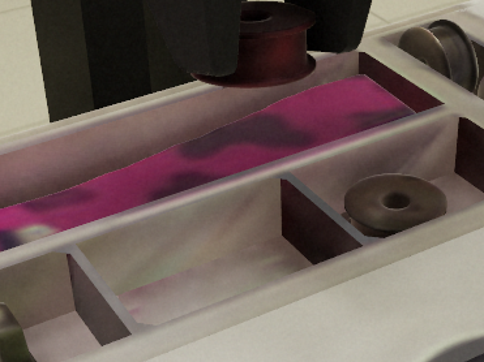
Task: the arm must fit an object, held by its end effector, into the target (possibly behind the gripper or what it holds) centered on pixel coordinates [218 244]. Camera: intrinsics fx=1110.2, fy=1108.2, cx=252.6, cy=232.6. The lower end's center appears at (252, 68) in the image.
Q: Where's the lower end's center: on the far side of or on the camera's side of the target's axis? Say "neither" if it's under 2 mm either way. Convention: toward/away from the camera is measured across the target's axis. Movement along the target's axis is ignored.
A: neither
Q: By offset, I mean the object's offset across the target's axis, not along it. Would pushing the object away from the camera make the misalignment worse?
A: No
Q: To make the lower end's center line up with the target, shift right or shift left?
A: left
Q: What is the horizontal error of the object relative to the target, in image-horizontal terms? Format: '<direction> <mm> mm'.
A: right 7.4 mm
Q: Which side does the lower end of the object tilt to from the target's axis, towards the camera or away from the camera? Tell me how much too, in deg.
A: towards, 10°
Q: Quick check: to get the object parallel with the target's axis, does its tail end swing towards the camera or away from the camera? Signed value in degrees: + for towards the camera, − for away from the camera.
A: 10
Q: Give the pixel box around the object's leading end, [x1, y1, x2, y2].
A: [189, 49, 316, 88]
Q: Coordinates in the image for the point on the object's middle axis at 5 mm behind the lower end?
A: (251, 38)
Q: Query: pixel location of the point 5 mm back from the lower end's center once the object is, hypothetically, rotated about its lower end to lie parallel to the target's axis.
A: (251, 39)
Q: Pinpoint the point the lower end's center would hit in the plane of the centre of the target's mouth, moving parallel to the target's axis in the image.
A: (259, 247)
